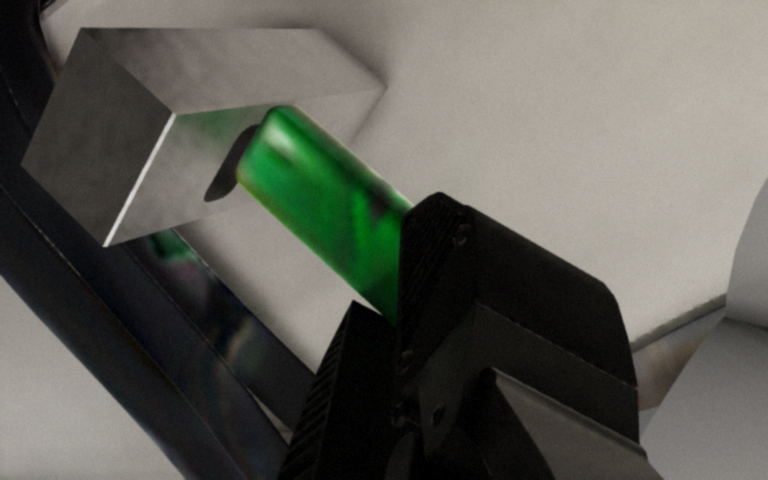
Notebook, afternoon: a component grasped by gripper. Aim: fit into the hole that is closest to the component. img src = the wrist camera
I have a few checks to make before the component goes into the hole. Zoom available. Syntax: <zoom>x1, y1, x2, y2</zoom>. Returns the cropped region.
<zoom>90, 20, 440, 370</zoom>
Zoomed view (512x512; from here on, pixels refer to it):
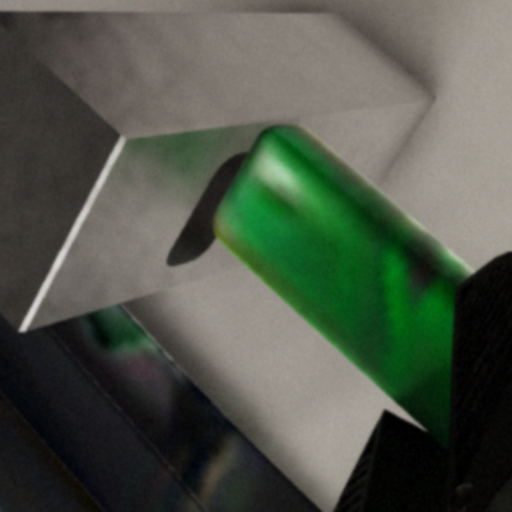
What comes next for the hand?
Tilt the component's rear end 2 degrees to the far side, pivoting on its leading end. Move the component 8.2 mm toward the bottom of the picture and 4.5 mm to the far side. Then push it straight in.
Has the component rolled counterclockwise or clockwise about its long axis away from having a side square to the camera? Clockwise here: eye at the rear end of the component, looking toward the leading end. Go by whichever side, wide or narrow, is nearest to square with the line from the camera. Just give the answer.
Counterclockwise
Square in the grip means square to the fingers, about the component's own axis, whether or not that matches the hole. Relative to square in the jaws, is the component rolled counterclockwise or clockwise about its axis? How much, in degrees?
Clockwise, 1 degree
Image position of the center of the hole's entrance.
(213, 209)
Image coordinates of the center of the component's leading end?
(247, 171)
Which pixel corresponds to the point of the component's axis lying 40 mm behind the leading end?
(427, 334)
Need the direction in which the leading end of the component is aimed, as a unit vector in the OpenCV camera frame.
[-0.72, -0.65, 0.25]
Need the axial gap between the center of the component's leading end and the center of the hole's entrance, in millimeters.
1.7 mm
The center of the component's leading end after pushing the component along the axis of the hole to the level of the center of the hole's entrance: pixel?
(239, 164)
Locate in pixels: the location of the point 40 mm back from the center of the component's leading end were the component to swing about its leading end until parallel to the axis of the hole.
(429, 335)
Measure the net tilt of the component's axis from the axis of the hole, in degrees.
2 degrees
